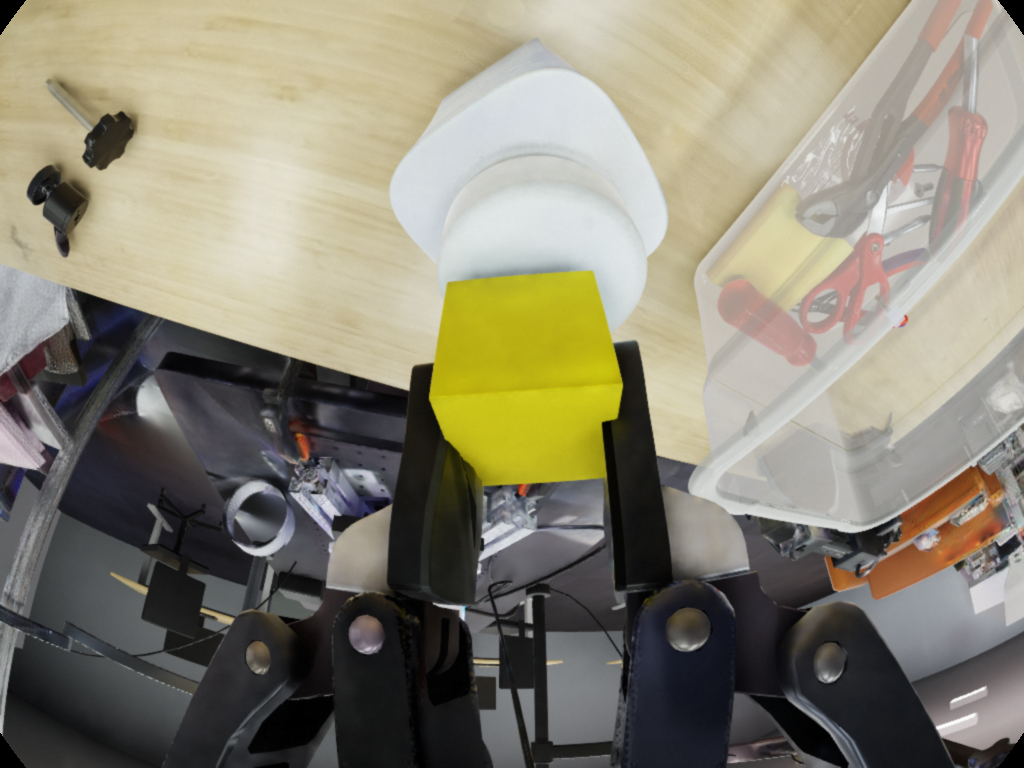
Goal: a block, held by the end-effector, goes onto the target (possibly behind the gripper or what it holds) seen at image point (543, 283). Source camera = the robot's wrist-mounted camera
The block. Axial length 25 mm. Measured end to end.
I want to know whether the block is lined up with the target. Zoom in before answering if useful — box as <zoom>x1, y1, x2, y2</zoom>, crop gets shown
<zoom>370, 90, 810, 530</zoom>
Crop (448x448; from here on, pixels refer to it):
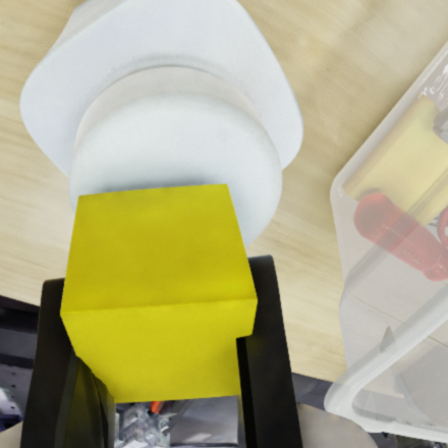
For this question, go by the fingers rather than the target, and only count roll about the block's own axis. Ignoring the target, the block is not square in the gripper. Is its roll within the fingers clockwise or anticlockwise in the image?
Clockwise
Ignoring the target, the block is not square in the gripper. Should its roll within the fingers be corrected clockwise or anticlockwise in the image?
Anticlockwise
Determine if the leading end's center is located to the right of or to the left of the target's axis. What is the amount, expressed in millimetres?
left, 4.1 mm
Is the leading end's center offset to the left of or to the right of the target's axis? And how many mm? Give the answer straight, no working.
left, 4.1 mm
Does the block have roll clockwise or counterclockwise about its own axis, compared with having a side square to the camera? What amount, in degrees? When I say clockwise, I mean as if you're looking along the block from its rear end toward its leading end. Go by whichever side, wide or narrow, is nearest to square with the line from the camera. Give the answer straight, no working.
counterclockwise, 2°
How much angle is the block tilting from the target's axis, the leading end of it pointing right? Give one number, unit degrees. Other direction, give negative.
0
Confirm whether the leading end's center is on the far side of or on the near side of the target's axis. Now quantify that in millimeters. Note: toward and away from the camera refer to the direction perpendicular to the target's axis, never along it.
far side, 7.1 mm
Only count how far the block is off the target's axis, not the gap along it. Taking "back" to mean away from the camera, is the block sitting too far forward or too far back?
too far back
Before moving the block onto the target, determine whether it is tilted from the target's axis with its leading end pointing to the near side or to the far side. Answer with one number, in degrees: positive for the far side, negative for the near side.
0
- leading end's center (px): (158, 243)
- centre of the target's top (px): (176, 197)
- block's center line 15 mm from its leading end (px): (161, 306)
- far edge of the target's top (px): (181, 273)
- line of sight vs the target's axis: 36°
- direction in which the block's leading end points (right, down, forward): [-0.01, -0.76, 0.65]
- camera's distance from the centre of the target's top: 7.9 cm
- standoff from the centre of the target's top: 4.1 mm
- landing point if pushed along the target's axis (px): (157, 229)
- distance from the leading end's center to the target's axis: 8.2 mm
